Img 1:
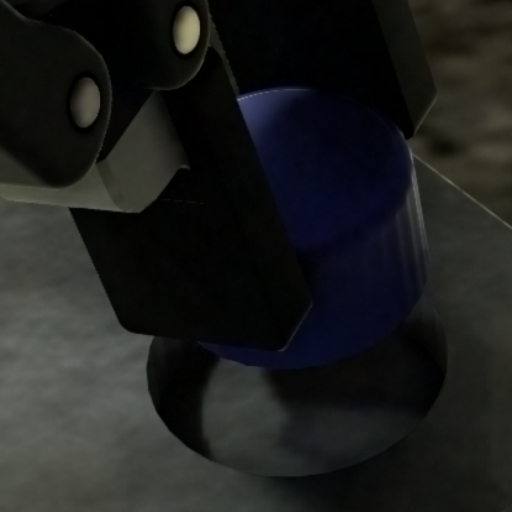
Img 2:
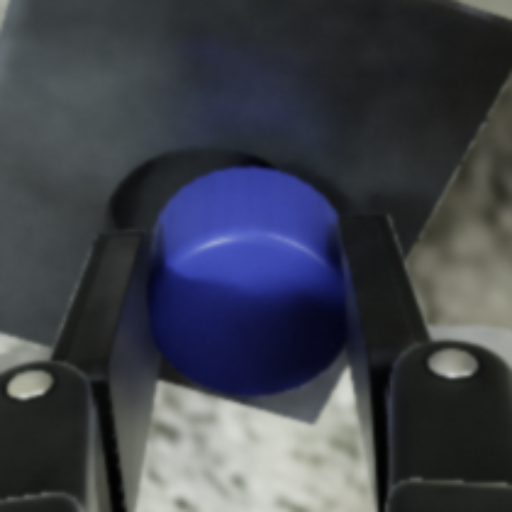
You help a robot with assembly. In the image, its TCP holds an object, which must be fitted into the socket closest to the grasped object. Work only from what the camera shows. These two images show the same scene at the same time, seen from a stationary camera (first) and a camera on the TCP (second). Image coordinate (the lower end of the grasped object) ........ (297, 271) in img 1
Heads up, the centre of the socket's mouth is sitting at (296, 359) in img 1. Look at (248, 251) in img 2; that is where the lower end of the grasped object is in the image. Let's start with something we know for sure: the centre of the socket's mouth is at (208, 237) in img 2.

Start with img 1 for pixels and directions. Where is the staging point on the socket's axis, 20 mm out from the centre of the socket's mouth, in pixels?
(281, 241)
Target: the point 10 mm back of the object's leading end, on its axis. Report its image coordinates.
(287, 211)
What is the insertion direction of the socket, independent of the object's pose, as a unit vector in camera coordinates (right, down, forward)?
[0.14, 0.66, 0.73]
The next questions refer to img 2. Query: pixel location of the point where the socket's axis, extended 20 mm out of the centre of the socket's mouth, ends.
(204, 320)
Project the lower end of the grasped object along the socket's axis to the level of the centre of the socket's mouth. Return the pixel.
(248, 223)
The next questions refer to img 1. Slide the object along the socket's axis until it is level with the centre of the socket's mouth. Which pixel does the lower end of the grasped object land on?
(303, 313)
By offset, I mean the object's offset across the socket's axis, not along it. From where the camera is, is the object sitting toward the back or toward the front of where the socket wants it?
back
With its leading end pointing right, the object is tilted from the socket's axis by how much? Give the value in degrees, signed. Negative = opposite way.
2
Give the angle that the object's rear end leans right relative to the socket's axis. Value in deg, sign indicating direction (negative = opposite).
-2
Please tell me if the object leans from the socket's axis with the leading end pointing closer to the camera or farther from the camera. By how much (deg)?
1 degree closer
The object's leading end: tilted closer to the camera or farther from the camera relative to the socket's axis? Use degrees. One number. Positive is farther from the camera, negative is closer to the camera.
-1
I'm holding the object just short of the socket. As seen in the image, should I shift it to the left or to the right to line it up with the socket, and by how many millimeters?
To the left, 1.5 mm
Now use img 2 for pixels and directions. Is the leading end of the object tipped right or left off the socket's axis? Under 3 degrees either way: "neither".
neither
